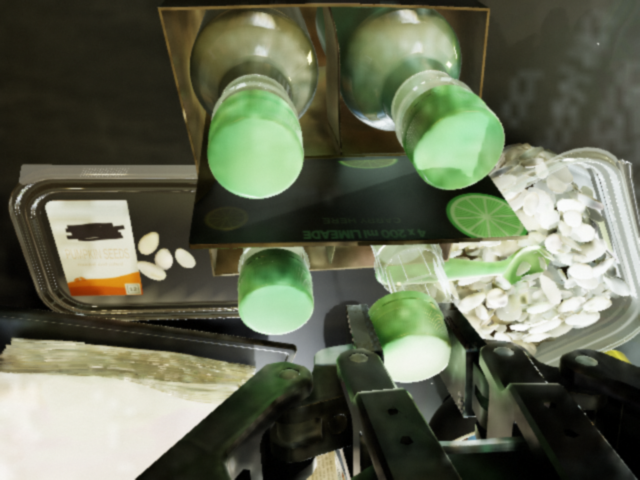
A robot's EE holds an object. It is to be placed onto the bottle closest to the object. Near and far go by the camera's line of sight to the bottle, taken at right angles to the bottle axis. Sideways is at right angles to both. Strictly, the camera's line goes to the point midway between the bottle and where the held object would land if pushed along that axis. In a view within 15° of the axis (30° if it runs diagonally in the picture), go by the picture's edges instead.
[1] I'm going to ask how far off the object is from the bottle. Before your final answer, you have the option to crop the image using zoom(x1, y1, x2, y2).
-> zoom(320, 220, 490, 390)
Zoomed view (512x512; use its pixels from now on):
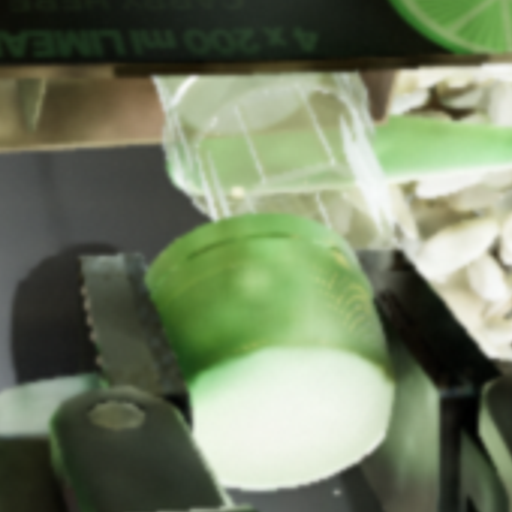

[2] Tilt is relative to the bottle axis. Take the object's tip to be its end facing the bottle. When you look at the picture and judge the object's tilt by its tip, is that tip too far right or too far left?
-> The tip is too far right.

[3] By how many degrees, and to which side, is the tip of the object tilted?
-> 4° to the right

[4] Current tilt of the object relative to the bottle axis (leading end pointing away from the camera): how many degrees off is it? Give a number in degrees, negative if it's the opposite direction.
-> 0
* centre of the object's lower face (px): (249, 292)
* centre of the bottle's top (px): (308, 228)
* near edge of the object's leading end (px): (219, 218)
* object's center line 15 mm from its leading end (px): (275, 399)
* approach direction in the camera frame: [-0.11, -0.59, 0.80]
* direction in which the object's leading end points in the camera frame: [-0.05, -0.62, 0.79]
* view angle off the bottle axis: 47°
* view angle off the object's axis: 49°
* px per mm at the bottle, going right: 8.8
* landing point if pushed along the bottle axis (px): (235, 251)
